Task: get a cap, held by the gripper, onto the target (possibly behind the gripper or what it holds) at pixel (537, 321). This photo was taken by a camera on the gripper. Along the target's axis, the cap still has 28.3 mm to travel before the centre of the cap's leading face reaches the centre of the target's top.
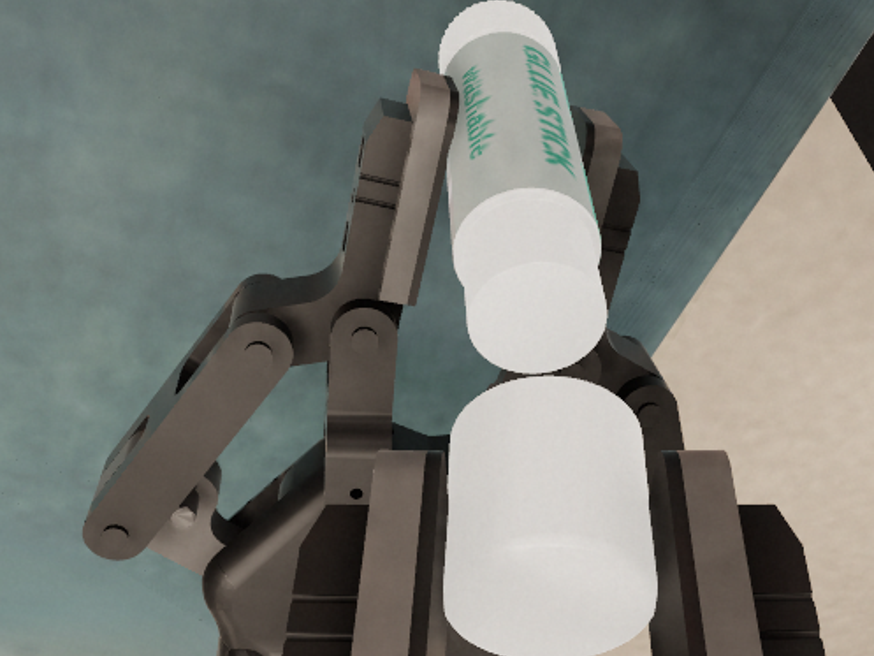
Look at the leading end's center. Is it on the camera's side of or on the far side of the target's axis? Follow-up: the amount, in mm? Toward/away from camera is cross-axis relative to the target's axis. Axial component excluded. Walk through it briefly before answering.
Leading end at [546, 444], target at [537, 321]
Gap along the axis ≈ 28.3 mm
Pushed straight on, it lands at [525, 301]
Its miss has a component of 21.8 px towards the camera
Scale that way ≈ 5.53 px/mm
Offset = 21.8 / 5.53 = 3.9 mm
=> 3.9 mm to the camera's side
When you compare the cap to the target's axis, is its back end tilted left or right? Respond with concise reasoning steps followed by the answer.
Leading end at [546, 444]
20 mm back along its center line: [549, 578]
If it were straight, that would be at [565, 573]
The difference has a component of 15.8 px left
At about 9.1 px/mm, that's 15.8 / 9.1 = 1.7 mm
Its back end leans asin(1.7 / 20) = 5° that way, so its leading end points right
=> left
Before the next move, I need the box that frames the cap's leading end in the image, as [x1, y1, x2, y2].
[450, 374, 642, 504]
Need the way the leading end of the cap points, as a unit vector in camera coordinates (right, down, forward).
[-0.02, -0.74, 0.67]
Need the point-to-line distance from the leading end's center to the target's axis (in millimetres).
4.1
